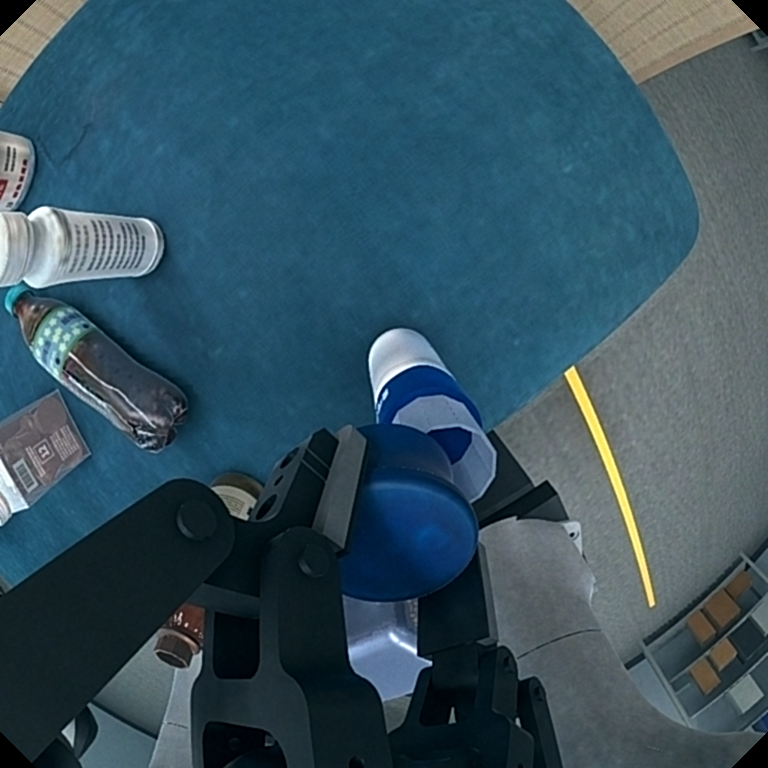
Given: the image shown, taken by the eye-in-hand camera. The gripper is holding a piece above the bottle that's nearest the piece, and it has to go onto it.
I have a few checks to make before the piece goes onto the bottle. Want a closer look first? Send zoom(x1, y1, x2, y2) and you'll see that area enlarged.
zoom(150, 270, 590, 710)
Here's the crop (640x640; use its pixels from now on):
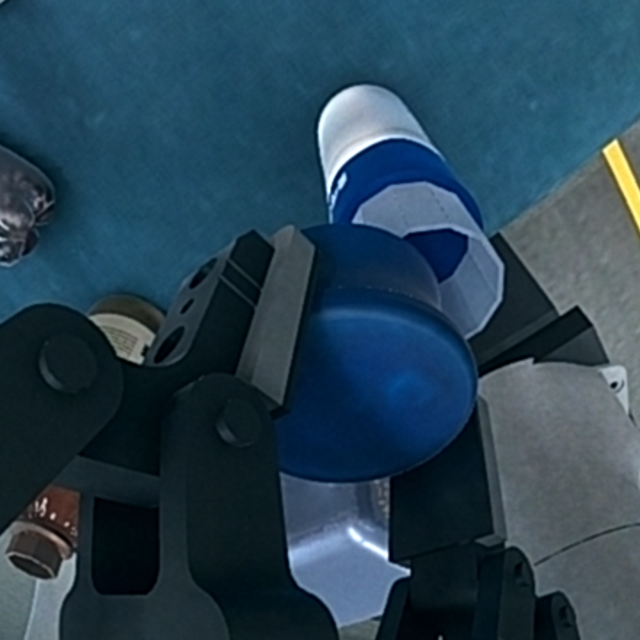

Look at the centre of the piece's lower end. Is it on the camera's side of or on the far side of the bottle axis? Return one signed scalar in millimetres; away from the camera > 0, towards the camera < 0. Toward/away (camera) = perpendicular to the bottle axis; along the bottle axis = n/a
-7

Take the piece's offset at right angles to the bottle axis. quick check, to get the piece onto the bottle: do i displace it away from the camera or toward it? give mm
away from the camera, 7 mm

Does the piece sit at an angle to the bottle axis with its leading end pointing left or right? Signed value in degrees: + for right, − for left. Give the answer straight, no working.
0.3

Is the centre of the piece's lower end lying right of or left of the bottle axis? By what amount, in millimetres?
left, 22 mm

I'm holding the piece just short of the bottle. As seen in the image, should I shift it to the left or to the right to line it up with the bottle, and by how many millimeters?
To the right, 22 mm

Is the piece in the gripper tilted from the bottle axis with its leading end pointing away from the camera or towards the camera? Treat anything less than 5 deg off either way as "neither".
neither
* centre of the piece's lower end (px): (340, 312)
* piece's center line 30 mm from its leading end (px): (349, 404)
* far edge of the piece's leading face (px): (362, 382)
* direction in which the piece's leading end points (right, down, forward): [-0.05, -0.33, 0.94]
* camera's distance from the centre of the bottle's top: 13.2 cm
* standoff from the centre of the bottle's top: 9 mm
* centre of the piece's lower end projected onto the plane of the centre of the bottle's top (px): (338, 292)
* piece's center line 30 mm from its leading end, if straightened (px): (349, 402)
